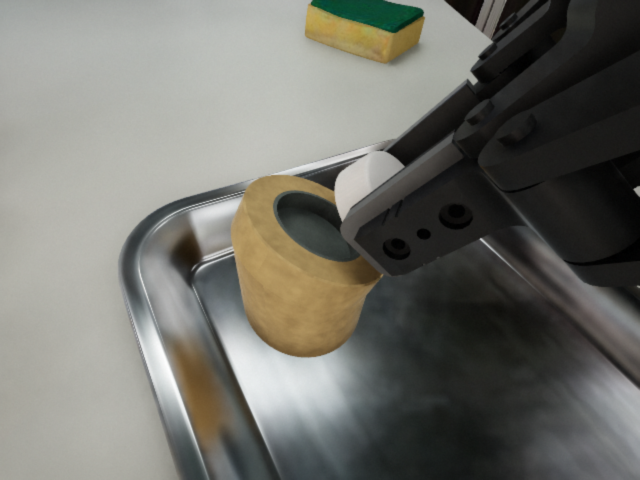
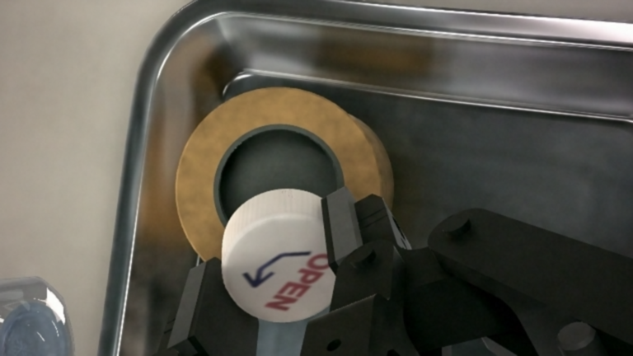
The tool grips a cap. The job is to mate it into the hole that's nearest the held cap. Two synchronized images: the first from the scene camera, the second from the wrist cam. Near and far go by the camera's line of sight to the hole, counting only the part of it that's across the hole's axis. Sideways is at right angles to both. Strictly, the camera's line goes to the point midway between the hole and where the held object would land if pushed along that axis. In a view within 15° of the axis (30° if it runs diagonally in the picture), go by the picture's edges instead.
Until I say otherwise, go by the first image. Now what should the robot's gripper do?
Swing the cap's tail end 22° to the left and 10° further from the camera, pivoting on its leading end. Move the cap 11.8 mm to the left and 4.8 mm further from the camera. Then slide it straight in.
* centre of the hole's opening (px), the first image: (320, 223)
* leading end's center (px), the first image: (369, 212)
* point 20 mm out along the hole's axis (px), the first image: (348, 179)
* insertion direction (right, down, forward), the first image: [-0.45, 0.70, 0.55]
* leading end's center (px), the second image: (285, 244)
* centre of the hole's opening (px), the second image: (279, 190)
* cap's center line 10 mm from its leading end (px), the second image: (287, 266)
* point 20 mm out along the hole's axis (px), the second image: (281, 195)
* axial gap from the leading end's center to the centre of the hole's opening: 16.4 mm
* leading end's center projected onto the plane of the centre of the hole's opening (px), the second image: (283, 236)
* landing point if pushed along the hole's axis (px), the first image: (344, 248)
